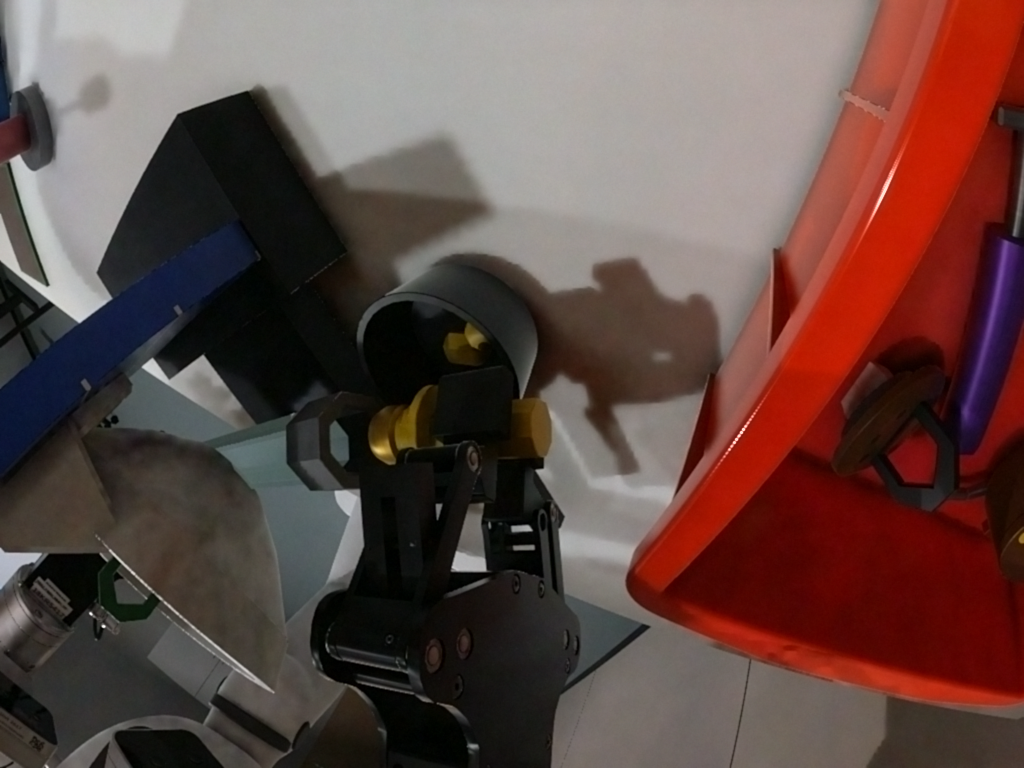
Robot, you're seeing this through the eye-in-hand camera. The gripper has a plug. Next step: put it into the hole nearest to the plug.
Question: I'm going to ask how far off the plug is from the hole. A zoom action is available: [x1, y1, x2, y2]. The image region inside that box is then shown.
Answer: [300, 330, 610, 640]
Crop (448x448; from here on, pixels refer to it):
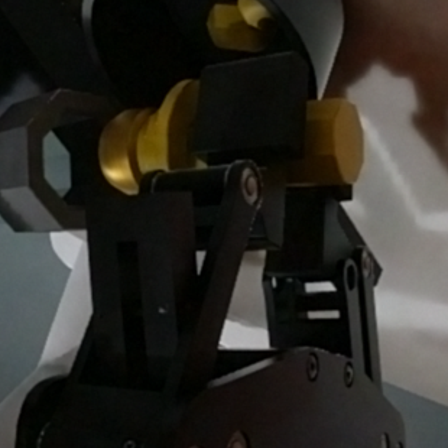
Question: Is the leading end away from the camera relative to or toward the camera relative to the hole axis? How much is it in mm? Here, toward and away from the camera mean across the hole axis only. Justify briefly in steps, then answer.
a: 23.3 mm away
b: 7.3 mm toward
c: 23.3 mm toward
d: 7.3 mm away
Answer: Leading end at (119, 153), hole at (84, 159)
Gap along the axis ≈ 3.1 mm
Pushed straight in, it lands at (111, 154)
Its miss has a component of 26.9 px away from the camera
Scale that way ≈ 3.66 px/mm
Offset = 26.9 / 3.66 = 7.3 mm
=> d
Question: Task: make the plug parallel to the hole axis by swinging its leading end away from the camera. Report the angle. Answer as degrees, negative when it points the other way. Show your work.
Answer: If it were straight, the plug would be seen about 40° from end-on
It's seen about 52° from end-on
Its rear end leans 52 - 40 = 12° away from the camera, so its leading end points toward the camera
=> 12
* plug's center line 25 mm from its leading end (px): (220, 148)
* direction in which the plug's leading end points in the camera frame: [-0.91, 0.09, 0.40]
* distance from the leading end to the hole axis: 7.3 mm
